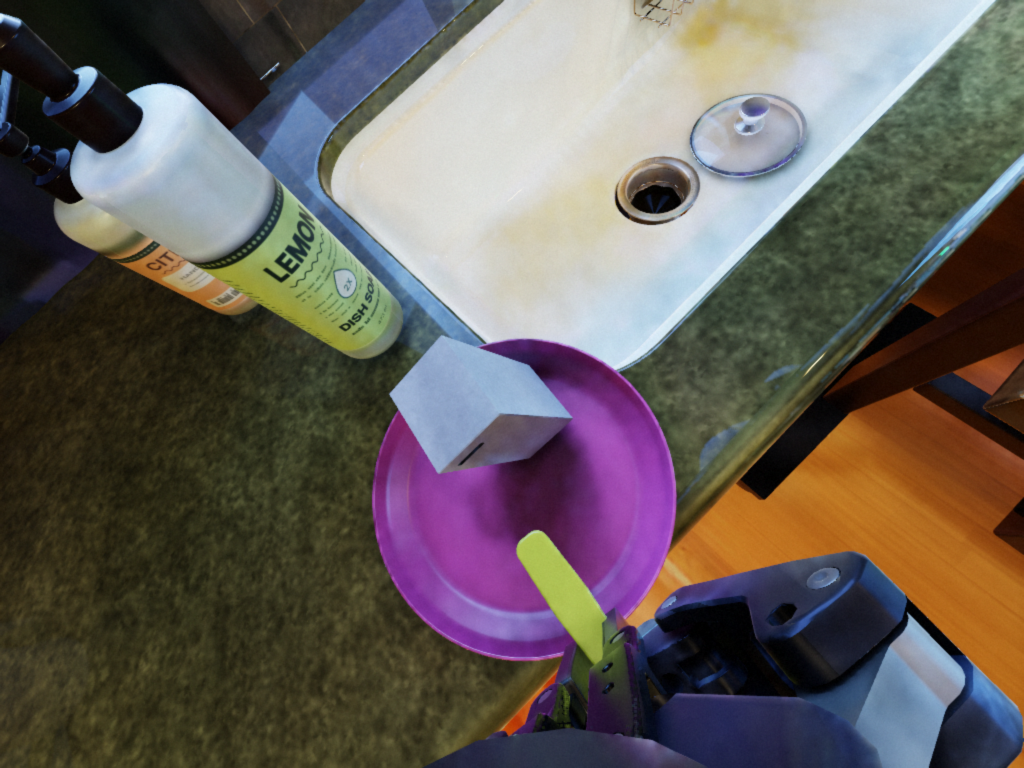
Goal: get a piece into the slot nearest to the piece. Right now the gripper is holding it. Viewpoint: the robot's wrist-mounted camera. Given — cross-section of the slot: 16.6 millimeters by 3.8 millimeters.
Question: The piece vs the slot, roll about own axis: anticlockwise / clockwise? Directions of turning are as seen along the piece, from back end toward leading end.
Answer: Clockwise
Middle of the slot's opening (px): (471, 454)
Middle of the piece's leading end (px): (525, 536)
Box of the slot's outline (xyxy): [456, 442, 485, 465]
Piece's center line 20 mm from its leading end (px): (556, 580)
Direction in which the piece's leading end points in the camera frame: [-0.59, -0.74, 0.31]

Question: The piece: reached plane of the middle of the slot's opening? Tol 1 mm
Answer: No
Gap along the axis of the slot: 42.3 mm
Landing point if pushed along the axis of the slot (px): (469, 453)
